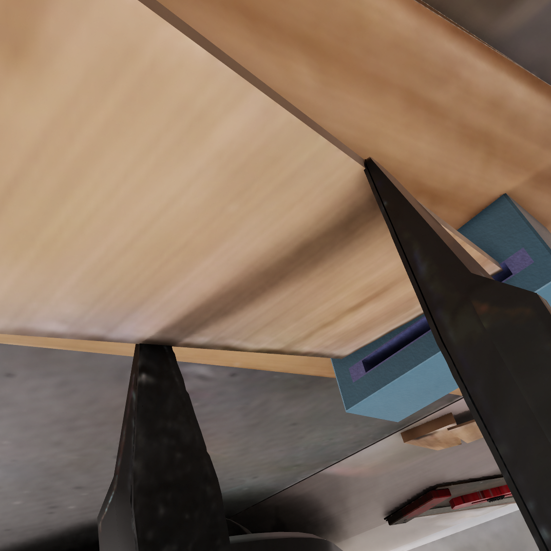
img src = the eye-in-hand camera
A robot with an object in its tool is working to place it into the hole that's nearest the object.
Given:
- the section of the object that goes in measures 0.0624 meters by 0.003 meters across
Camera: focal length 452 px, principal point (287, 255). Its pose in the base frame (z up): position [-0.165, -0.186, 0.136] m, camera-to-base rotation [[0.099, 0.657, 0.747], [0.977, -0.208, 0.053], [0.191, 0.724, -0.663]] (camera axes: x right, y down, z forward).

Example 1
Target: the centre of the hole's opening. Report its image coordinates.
(429, 322)
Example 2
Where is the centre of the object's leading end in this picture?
(413, 314)
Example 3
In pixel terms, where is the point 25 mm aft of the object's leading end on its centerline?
(378, 304)
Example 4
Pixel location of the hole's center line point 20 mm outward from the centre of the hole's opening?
(394, 307)
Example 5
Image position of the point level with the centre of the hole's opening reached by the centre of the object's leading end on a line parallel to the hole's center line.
(434, 323)
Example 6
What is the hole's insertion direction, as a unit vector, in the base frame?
[0.72, 0.69, 0.00]
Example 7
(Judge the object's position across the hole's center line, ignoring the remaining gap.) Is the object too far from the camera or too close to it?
Too close to the camera, by 2.3 mm.
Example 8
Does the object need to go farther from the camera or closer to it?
Farther from the camera, by 2.3 mm.
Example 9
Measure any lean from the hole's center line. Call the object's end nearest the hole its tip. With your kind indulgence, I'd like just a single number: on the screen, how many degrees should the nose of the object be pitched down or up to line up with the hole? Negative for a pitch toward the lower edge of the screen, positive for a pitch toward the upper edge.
-3°
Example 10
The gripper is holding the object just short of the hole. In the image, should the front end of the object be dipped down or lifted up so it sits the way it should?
down
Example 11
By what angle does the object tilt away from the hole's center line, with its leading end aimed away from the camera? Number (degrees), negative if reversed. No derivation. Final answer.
+14
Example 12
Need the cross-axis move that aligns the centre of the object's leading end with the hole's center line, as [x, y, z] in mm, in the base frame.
[1.1, -1.1, -1.7]
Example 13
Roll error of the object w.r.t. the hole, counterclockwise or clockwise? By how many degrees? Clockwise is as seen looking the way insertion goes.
3° clockwise
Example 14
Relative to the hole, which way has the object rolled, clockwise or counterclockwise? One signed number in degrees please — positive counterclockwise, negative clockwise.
-3
